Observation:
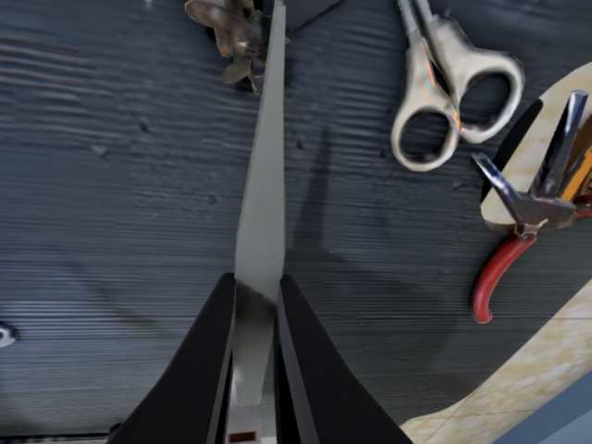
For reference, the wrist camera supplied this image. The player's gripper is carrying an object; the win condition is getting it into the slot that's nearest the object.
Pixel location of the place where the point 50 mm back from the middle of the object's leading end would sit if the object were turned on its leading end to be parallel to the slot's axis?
(257, 310)
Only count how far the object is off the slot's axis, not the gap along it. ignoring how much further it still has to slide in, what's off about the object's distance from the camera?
it's too close
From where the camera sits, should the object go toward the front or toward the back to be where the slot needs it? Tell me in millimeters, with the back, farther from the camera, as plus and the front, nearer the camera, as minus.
+3.6 mm
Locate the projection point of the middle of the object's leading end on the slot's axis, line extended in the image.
(246, 392)
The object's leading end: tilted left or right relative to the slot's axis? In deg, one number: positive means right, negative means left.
+1
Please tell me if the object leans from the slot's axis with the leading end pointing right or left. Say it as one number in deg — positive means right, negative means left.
+1
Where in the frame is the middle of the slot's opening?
(242, 437)
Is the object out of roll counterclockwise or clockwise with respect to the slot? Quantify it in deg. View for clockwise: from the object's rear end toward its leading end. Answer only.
Clockwise, 2°
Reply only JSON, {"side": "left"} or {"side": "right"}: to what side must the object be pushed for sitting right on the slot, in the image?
{"side": "left"}
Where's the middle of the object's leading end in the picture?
(247, 402)
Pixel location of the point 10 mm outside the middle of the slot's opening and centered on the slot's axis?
(243, 427)
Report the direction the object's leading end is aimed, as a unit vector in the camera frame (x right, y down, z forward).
[-0.12, 0.78, 0.61]
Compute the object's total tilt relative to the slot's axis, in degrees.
1°
